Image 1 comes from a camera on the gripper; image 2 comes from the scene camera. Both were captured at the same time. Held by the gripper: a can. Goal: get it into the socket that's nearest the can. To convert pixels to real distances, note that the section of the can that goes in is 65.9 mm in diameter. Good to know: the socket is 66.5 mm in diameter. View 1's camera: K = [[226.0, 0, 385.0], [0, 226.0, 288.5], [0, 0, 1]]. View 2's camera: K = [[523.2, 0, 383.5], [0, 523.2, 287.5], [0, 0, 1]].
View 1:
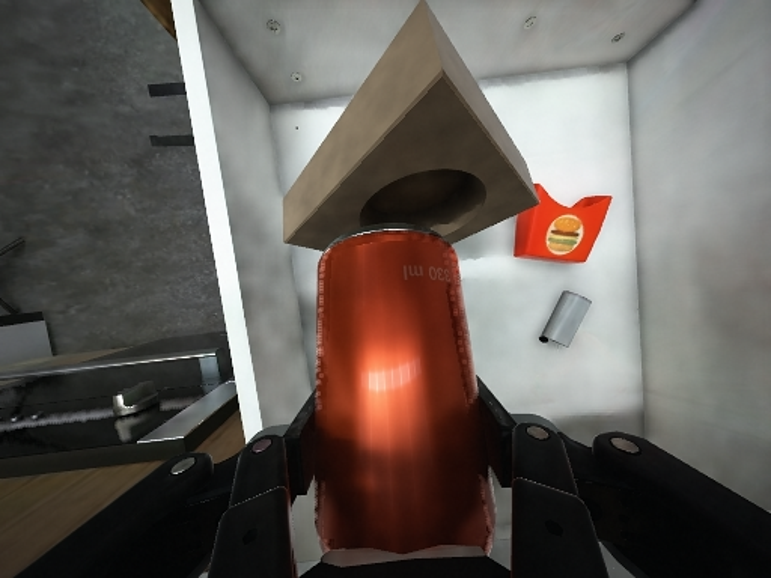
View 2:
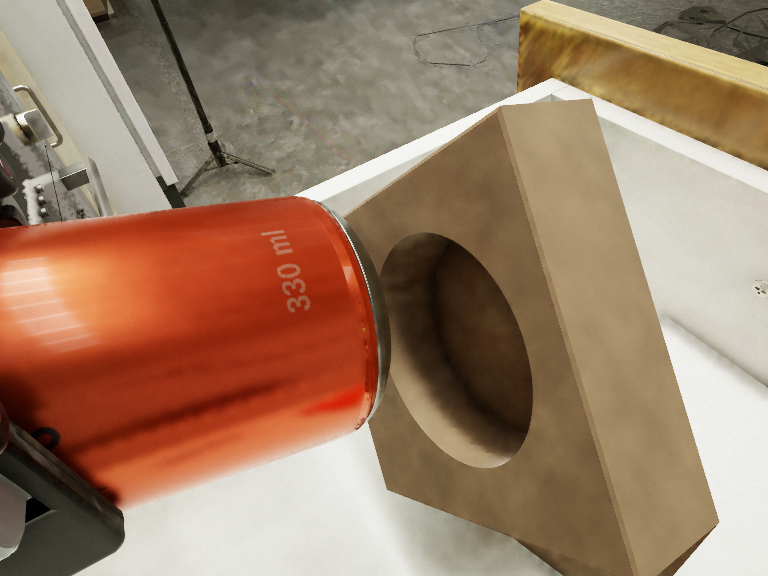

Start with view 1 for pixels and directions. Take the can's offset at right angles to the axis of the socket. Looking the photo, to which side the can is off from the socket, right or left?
Left
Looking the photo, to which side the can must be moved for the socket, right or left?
Right
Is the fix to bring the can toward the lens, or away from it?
Away from the lens, 7 mm.
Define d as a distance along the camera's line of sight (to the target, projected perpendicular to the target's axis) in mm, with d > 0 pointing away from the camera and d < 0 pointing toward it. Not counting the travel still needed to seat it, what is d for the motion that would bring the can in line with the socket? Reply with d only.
7
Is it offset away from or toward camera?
Toward
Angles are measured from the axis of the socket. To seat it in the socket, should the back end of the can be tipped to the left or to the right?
right
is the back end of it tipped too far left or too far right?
left
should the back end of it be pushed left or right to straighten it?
right
